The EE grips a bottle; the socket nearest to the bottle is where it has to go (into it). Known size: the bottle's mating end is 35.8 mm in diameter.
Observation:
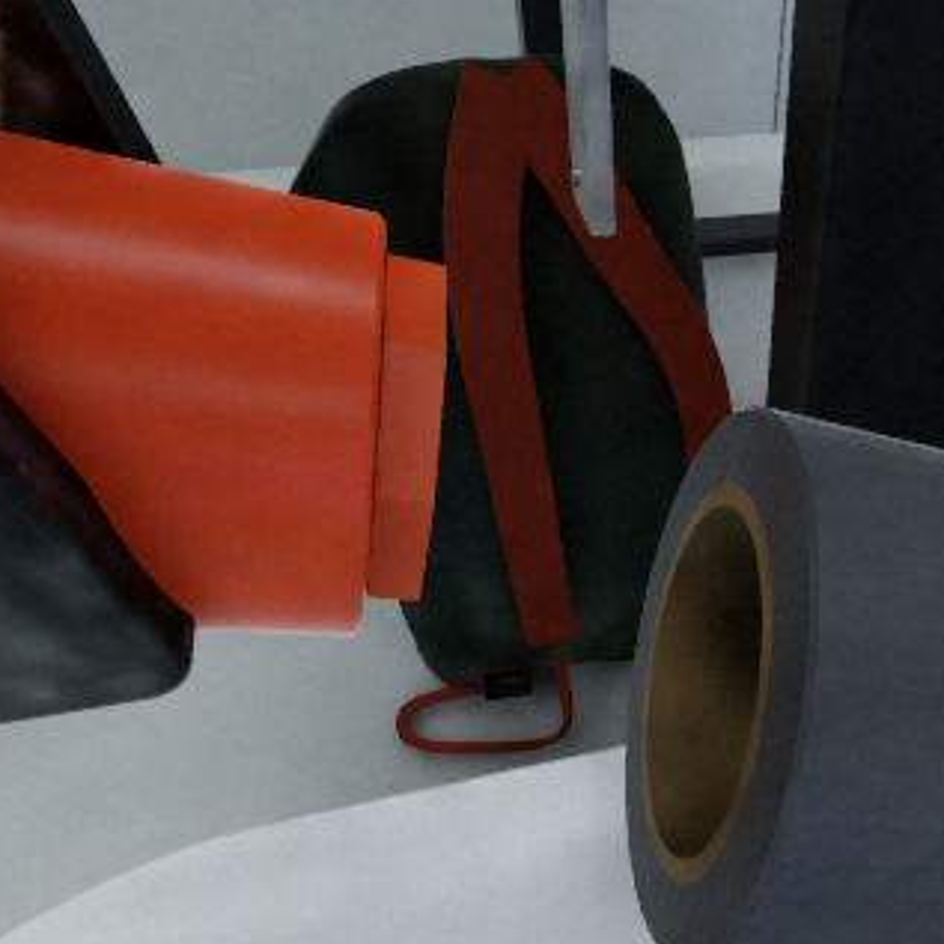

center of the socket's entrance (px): (695, 678)
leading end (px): (428, 440)
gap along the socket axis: 30 mm
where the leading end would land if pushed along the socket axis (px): (739, 501)
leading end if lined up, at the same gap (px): (397, 642)
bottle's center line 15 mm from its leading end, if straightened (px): (237, 402)
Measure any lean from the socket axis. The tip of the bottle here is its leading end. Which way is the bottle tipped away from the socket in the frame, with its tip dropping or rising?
rising
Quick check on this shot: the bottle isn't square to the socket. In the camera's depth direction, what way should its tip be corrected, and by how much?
Toward the camera, 3°
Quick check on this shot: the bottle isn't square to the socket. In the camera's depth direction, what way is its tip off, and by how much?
Away from the camera, 3°
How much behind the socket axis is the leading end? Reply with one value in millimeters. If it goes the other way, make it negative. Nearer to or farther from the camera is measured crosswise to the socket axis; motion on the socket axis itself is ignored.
-5
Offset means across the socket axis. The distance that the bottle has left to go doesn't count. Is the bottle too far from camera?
No
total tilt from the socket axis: 5°
